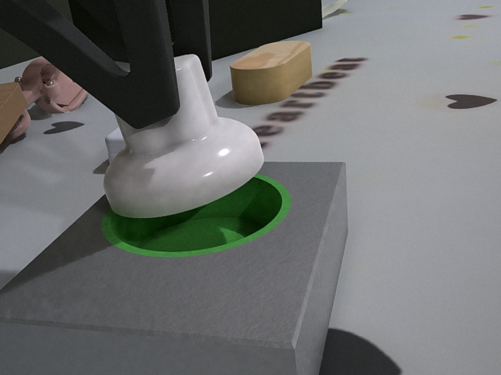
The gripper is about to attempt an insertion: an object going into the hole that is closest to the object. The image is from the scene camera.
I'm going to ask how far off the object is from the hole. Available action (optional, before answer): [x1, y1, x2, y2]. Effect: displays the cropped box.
[0, 40, 300, 340]
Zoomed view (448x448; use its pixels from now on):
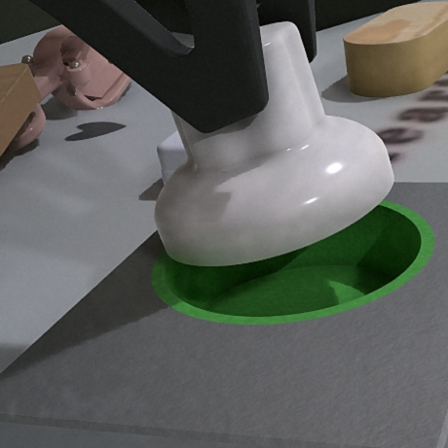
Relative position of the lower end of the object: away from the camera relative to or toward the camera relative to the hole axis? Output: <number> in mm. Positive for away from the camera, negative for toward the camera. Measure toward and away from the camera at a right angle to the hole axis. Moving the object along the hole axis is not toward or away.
10.6
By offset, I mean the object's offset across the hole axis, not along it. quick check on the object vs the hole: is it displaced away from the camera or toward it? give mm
away from the camera, 10.6 mm
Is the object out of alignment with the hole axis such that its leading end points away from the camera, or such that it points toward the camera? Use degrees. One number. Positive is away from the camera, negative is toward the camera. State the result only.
-3
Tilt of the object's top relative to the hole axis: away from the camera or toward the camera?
away
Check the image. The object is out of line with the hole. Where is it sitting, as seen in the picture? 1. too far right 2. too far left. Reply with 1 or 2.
2
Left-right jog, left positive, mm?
-1.4 mm
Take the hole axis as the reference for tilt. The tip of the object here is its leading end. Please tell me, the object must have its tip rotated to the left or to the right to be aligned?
To the left.
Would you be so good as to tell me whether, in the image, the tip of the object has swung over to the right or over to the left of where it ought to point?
It has swung 9° over to the right.
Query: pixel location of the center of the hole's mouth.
(293, 250)
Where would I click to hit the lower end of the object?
(280, 209)
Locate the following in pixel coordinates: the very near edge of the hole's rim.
(304, 312)
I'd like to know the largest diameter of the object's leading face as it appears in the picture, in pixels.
239
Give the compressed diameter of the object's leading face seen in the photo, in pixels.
81
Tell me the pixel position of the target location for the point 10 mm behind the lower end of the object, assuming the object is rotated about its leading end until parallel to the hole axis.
(273, 164)
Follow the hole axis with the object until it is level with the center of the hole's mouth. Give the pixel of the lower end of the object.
(283, 230)
